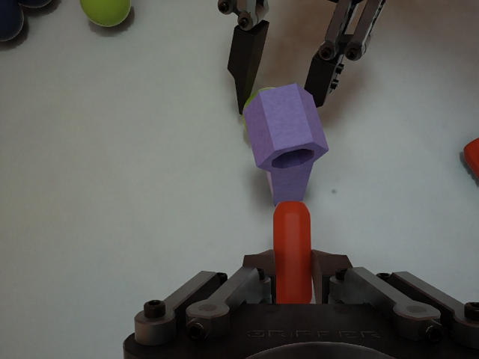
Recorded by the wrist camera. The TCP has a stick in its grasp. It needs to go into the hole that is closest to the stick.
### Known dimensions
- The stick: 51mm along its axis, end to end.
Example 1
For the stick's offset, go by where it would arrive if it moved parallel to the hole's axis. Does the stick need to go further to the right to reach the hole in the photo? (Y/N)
Y
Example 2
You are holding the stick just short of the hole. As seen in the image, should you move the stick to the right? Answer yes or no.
Yes
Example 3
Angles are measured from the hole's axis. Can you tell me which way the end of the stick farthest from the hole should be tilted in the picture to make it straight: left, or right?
Right
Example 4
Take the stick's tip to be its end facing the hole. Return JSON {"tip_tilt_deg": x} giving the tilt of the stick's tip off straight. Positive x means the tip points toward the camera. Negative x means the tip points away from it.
{"tip_tilt_deg": 7}
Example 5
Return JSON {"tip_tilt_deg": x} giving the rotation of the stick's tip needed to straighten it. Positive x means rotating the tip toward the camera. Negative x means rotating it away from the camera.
{"tip_tilt_deg": -7}
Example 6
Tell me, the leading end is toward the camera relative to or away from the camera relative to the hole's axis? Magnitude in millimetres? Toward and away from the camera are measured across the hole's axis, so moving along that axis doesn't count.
Away, 12.7 mm
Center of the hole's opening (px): (292, 158)
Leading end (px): (291, 202)
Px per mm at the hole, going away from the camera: 0.8
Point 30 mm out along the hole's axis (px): (309, 219)
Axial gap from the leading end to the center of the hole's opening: 16.7 mm
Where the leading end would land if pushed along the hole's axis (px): (282, 171)
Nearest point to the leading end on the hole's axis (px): (302, 191)
